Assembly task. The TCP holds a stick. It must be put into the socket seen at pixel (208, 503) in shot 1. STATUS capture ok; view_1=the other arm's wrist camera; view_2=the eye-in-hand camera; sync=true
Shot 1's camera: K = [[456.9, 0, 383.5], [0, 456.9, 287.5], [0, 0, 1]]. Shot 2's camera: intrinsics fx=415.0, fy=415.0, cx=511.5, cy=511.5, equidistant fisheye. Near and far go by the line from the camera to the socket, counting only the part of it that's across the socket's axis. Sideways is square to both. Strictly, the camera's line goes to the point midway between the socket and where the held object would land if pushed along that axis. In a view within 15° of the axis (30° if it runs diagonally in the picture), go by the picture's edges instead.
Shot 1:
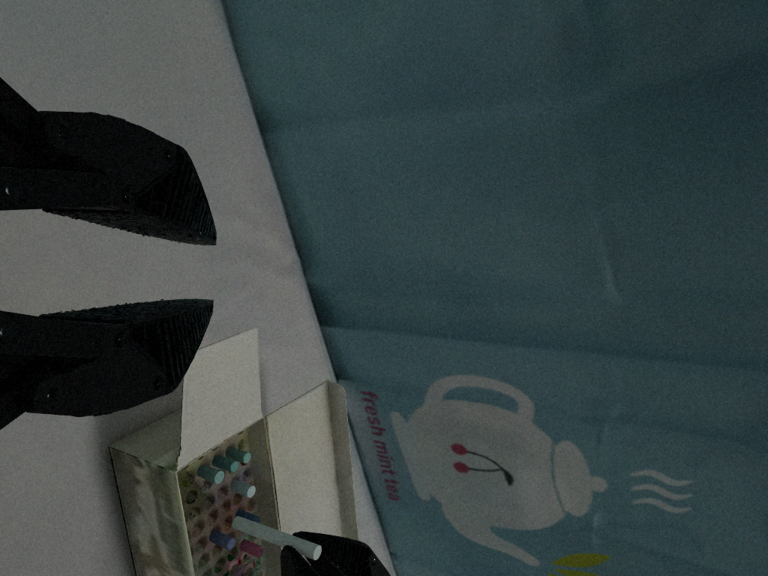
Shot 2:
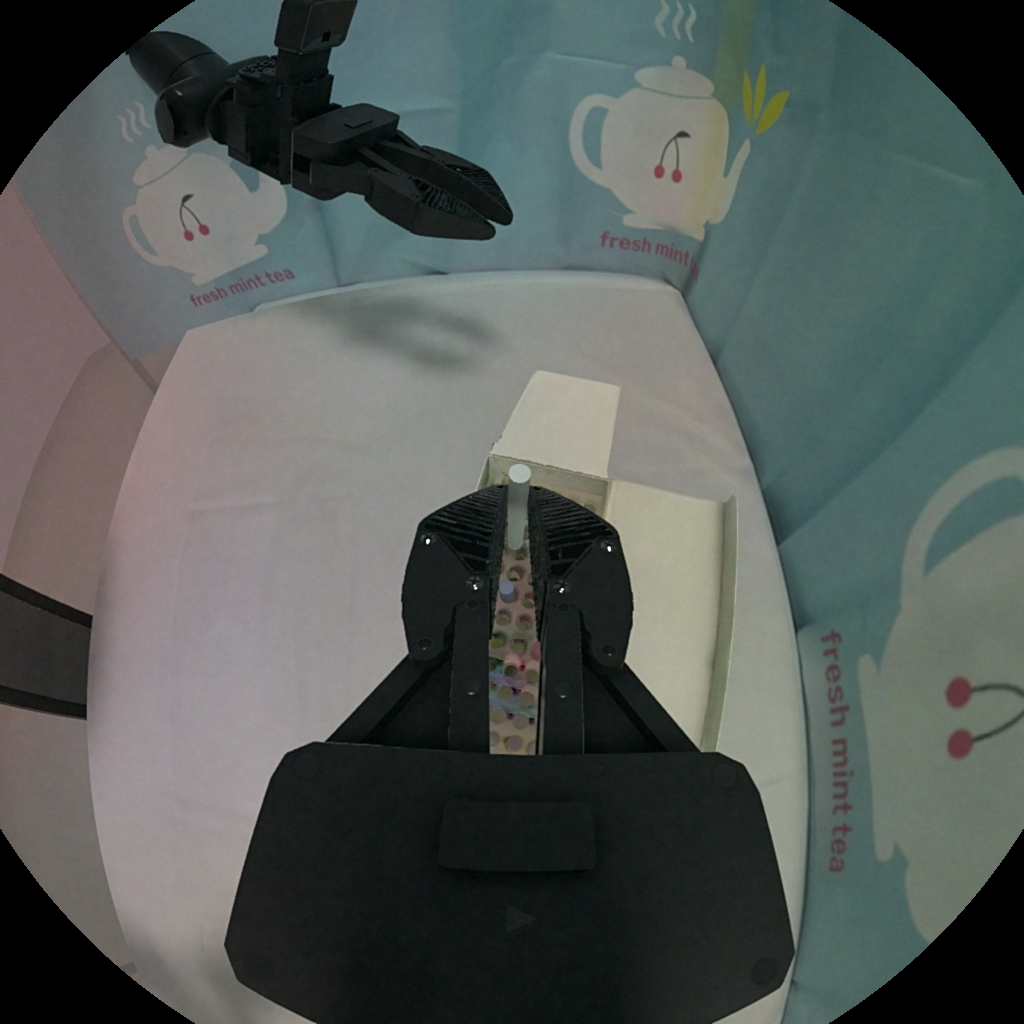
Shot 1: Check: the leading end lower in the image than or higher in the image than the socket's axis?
Lower

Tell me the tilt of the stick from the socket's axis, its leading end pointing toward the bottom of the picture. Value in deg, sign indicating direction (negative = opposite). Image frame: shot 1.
2

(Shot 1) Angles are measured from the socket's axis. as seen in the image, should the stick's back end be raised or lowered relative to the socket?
it should be lowered.

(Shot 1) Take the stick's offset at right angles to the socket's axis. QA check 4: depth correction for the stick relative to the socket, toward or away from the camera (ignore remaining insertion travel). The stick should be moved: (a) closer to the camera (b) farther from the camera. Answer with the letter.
a

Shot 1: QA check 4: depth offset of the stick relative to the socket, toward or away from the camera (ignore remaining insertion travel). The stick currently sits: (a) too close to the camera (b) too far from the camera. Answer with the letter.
b

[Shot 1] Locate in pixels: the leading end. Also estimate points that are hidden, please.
(235, 522)

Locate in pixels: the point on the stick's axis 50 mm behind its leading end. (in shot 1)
(291, 543)

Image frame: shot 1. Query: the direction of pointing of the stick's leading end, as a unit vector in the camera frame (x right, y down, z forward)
[-0.88, -0.03, 0.47]

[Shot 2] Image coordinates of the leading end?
(515, 543)

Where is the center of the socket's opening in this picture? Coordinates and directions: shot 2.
(518, 553)

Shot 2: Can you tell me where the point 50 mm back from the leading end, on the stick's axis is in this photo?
(518, 498)

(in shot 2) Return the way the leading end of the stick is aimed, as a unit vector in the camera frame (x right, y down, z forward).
[-0.02, 0.45, 0.89]

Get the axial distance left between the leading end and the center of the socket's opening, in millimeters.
28.2 mm

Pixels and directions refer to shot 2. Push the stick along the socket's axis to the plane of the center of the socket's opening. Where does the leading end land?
(515, 560)

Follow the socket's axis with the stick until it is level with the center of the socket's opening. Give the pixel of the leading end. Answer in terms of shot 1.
(208, 510)
